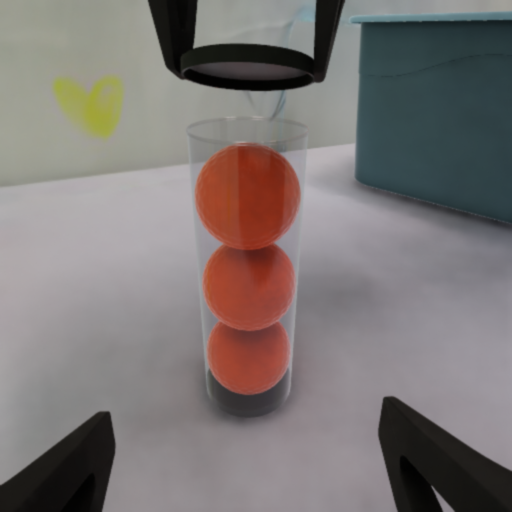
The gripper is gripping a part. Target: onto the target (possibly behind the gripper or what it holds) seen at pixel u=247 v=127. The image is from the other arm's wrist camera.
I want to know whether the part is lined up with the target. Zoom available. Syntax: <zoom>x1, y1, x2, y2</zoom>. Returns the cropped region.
<zoom>130, 0, 400, 270</zoom>
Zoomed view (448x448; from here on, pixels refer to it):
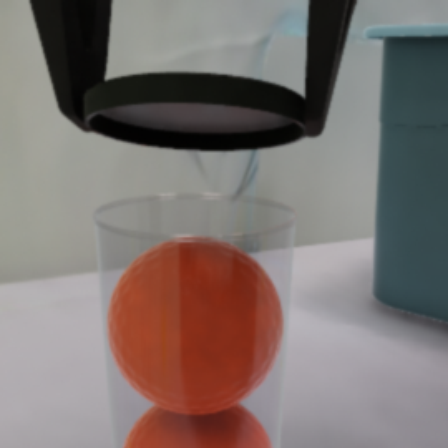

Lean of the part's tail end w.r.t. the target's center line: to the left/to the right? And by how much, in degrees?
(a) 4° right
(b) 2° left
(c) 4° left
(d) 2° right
d

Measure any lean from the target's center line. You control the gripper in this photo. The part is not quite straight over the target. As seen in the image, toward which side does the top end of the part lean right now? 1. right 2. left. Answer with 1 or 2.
1

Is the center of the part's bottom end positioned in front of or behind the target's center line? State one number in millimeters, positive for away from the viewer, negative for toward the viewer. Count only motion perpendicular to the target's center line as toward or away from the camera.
-0.5

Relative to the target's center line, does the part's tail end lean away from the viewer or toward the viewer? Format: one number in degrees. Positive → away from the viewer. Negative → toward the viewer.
16

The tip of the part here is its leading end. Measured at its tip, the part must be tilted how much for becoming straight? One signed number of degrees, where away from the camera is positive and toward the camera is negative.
+16°

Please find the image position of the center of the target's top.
(195, 211)

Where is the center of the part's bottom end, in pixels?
(196, 130)

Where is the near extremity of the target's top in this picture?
(195, 235)

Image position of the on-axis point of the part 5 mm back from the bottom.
(197, 105)

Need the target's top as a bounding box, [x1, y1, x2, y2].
[92, 192, 298, 235]

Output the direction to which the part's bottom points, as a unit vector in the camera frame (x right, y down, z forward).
[-0.04, 0.97, 0.23]

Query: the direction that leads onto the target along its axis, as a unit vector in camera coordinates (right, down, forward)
[-0.01, 0.87, 0.49]

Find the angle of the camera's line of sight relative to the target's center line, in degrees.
79

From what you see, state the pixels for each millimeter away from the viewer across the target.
0.9

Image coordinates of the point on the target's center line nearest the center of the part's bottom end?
(195, 130)

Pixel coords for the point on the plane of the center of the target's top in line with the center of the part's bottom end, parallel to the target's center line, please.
(197, 211)
